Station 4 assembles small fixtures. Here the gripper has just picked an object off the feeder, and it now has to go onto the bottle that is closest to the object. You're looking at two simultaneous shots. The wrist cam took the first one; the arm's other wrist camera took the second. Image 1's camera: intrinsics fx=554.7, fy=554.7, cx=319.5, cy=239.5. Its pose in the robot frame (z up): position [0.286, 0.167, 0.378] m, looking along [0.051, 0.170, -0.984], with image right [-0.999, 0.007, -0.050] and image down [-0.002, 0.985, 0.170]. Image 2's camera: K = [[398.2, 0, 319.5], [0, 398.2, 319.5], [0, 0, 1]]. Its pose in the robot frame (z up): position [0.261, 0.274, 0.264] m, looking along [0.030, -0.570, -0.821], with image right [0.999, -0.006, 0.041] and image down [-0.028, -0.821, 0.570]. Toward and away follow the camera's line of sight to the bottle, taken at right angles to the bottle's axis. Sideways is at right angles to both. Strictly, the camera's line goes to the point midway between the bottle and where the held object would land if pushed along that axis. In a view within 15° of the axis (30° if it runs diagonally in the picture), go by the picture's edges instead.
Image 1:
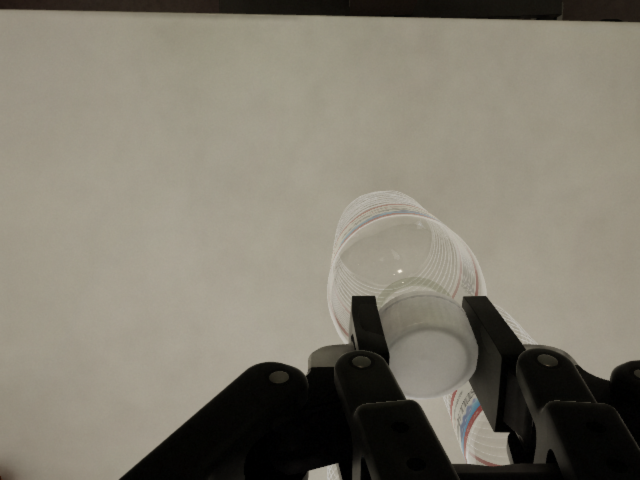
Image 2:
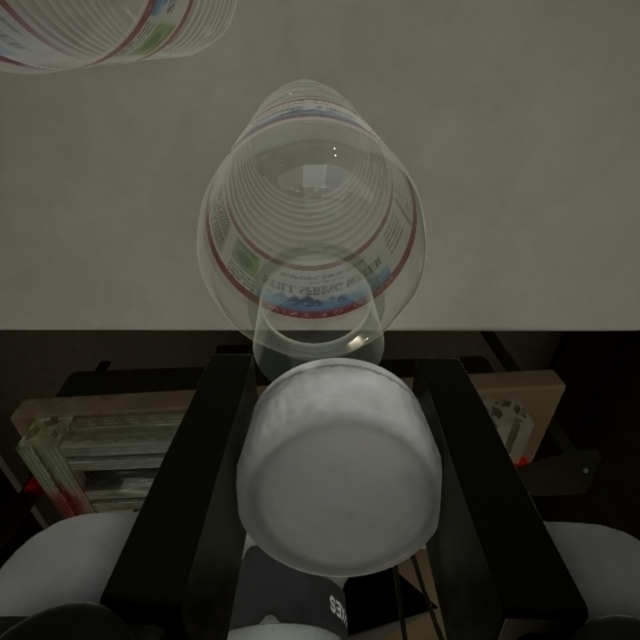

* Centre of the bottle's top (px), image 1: (414, 319)
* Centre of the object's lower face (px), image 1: (418, 331)
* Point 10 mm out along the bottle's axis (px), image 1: (418, 329)
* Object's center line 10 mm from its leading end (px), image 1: (425, 352)
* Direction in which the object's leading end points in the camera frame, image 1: [-0.01, -0.44, 0.90]
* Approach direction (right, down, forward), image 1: [0.05, -0.17, 0.98]
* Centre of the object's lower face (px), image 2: (337, 435)
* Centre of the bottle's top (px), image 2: (316, 309)
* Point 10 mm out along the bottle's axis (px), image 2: (318, 337)
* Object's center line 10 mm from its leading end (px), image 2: (338, 478)
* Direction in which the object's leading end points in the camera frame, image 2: [0.02, -0.31, 0.95]
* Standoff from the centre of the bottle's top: 29.0 mm
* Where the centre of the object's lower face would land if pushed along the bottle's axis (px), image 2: (327, 331)
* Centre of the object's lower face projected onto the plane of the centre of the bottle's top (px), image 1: (408, 303)
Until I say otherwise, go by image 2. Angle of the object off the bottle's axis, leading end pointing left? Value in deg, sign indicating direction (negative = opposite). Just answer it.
-2
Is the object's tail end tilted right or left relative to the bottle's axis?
Left
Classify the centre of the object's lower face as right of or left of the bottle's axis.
Right
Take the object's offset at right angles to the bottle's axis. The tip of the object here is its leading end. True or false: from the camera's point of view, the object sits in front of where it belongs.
False
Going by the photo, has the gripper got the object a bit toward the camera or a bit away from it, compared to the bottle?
A bit away from the camera, 6.0 mm.
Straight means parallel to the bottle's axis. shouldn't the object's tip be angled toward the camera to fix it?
yes
